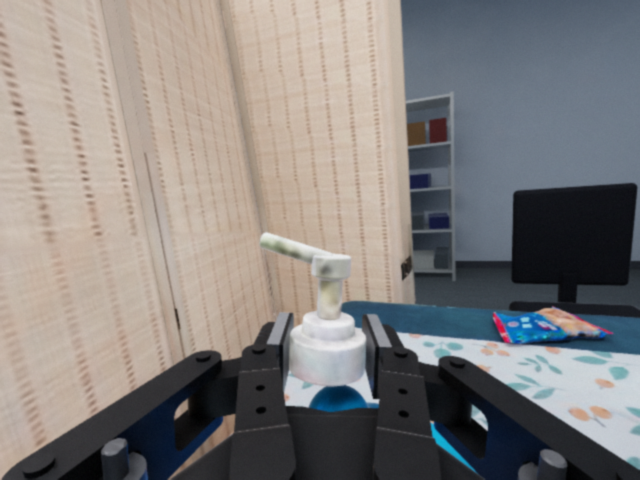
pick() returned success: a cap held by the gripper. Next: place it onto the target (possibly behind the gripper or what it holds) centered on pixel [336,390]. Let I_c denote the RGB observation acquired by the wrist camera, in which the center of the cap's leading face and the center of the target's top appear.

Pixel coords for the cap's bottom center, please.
(326, 367)
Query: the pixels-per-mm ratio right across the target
2.2
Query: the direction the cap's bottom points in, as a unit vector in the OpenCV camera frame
[-0.05, 1.00, 0.06]
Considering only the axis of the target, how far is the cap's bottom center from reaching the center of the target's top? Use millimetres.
9 mm
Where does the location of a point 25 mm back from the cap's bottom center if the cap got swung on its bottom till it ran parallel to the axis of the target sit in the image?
(321, 317)
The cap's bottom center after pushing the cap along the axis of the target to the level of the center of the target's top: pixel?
(328, 383)
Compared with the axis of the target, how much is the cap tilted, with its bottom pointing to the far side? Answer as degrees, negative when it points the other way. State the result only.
-7
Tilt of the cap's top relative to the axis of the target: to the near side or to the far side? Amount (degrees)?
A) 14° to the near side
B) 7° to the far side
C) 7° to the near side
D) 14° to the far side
B
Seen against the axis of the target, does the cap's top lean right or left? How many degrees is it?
right, 8°
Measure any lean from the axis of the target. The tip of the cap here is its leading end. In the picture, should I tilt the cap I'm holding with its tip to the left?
No
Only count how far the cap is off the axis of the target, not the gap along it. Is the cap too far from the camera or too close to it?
Too far from the camera, by 6 mm.
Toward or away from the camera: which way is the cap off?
Away from the camera
